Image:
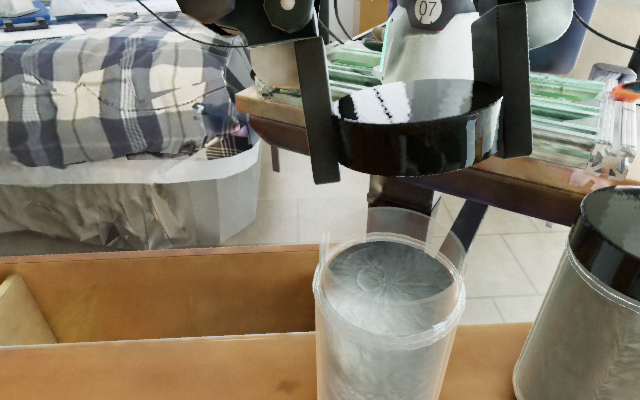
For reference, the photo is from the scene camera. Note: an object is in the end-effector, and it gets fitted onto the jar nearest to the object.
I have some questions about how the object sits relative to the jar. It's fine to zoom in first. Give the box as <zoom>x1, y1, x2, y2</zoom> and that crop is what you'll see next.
<zoom>170, 10, 560, 400</zoom>
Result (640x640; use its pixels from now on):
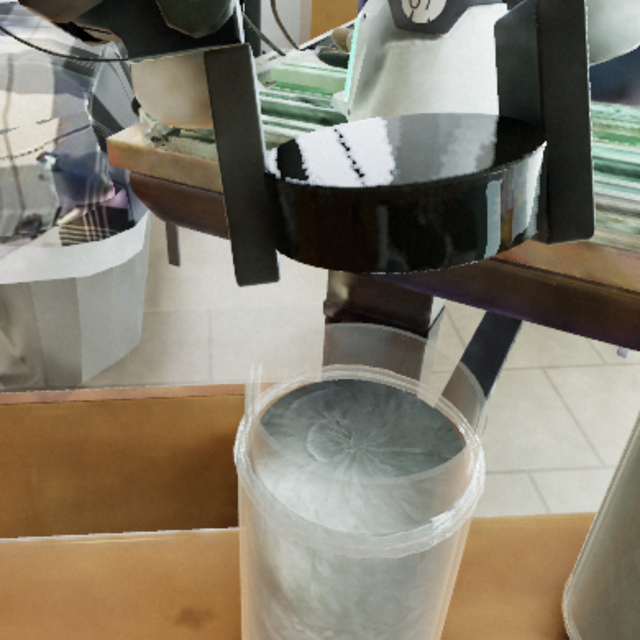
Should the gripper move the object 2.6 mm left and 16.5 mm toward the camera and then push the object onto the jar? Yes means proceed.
No. Tilt the object's back end 9° right and 6° toward the camera, pivoting on its lower end. Then make that move, and guide it straight on.
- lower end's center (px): (400, 219)
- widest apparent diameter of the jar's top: 244 px
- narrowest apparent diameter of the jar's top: 159 px
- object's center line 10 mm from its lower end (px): (397, 160)
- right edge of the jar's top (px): (488, 409)
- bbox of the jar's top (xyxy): [243, 322, 487, 484]
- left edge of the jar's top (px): (246, 375)
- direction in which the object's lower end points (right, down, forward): [0.15, 0.89, 0.44]
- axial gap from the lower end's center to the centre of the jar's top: 24.2 mm
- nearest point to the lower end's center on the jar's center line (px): (377, 268)
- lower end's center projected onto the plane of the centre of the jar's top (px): (385, 336)
